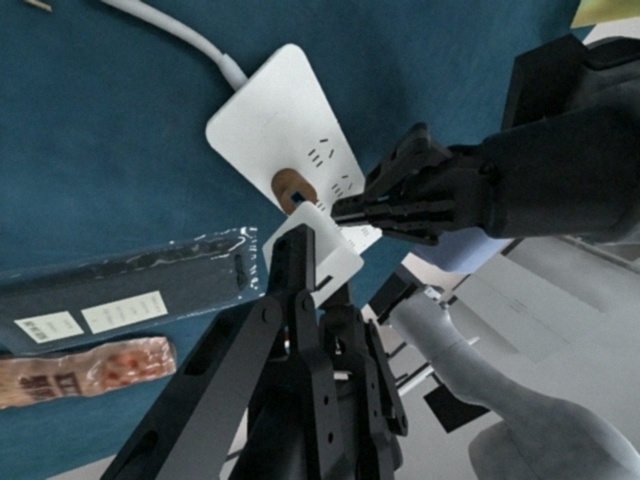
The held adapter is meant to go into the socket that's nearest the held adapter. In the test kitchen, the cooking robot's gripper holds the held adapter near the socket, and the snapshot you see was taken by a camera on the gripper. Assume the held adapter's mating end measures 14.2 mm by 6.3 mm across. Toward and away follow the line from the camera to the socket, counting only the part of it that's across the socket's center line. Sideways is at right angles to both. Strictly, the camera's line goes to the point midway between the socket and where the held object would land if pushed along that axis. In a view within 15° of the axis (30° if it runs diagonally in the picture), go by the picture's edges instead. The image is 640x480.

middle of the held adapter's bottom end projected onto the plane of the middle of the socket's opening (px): [300, 203]
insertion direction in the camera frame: [-0.40, -0.58, 0.71]
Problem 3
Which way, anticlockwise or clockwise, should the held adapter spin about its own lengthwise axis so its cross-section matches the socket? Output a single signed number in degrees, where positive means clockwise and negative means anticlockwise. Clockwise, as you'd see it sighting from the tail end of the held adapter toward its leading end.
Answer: 8.0
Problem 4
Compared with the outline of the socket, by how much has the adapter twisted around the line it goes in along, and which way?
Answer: Anticlockwise, 8.0°.
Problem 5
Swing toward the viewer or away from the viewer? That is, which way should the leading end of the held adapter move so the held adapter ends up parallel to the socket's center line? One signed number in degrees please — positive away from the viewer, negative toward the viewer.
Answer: 0.4
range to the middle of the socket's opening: 15.2 cm
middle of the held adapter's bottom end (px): [303, 207]
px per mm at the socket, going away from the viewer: 1.1
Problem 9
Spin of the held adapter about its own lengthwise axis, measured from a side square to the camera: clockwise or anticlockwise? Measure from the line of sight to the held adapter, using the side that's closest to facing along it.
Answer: anticlockwise
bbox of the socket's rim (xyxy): [289, 190, 309, 210]
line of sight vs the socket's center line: 31.6°
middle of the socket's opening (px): [299, 201]
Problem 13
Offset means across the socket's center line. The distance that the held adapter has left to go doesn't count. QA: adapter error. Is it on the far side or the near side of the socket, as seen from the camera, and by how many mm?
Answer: Far side, 2.4 mm
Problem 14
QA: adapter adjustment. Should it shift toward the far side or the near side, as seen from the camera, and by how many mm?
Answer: Near side, 2.4 mm
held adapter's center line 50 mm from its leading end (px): [330, 247]
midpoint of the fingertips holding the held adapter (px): [316, 252]
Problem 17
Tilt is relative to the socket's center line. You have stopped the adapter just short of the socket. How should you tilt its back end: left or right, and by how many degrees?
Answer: Right, 1.5°
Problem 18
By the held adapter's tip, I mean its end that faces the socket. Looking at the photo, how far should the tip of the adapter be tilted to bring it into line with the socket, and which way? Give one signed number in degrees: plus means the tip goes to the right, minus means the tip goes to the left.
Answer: -1.5°
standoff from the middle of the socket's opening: 6.5 mm
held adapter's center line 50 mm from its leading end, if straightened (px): [331, 245]
